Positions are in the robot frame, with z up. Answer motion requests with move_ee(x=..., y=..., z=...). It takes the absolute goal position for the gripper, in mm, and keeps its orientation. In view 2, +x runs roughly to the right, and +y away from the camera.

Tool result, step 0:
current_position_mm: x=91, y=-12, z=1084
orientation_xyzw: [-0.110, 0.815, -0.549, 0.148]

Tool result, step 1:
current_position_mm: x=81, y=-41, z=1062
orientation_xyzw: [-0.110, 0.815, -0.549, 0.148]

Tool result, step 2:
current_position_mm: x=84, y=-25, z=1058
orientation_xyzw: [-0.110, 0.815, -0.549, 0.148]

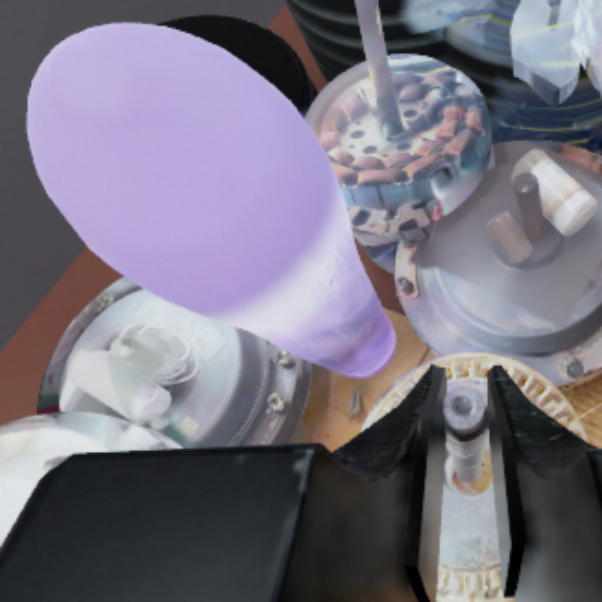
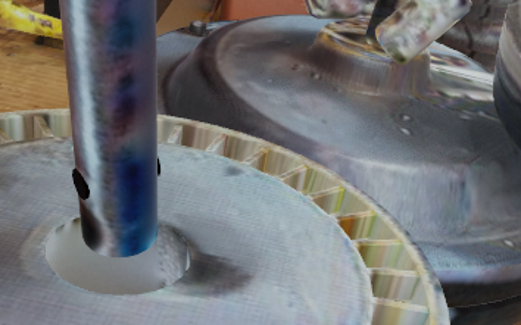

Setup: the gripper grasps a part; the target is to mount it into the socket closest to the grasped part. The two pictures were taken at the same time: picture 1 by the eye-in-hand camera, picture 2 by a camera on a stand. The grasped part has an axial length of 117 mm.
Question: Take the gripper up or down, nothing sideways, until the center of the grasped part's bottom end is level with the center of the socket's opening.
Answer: move_ee(x=84, y=-25, z=1054)

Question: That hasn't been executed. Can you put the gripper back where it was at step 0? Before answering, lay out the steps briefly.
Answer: Now at x=84, y=-25, z=1058
Move by x=7, y=13, z=26
x: 84 + 7 = 91
y: -25 + 13 = -12
z: 1058 + 26 = 1084
So: move_ee(x=91, y=-12, z=1084)

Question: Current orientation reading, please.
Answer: [-0.110, 0.815, -0.549, 0.148]
